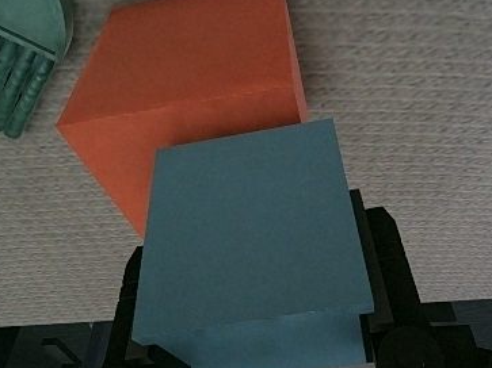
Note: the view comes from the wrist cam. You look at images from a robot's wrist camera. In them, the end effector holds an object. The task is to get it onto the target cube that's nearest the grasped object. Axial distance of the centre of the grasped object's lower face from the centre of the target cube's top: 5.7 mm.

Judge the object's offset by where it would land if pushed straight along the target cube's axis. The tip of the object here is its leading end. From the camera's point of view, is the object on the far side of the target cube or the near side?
The near side
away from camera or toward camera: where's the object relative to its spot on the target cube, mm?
toward camera, 7.3 mm
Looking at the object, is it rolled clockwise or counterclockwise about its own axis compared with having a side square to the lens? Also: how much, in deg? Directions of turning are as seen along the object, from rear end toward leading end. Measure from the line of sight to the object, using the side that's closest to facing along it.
Counterclockwise, 10°
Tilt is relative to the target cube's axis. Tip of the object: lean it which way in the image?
Right
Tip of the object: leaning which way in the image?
Left
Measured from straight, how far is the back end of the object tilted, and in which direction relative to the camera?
5°, away from the camera
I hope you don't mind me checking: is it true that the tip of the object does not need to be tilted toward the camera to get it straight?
Yes
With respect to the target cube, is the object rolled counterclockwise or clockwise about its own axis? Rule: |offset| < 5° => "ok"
ok
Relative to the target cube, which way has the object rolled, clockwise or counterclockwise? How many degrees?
0°
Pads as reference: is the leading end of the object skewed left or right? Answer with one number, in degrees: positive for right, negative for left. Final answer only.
0
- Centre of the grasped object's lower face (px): x=262, y=183
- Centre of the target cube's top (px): x=208, y=183
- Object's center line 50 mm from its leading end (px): x=273, y=351
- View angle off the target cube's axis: 50°
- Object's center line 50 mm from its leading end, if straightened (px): x=265, y=346
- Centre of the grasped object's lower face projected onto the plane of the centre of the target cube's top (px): x=262, y=170
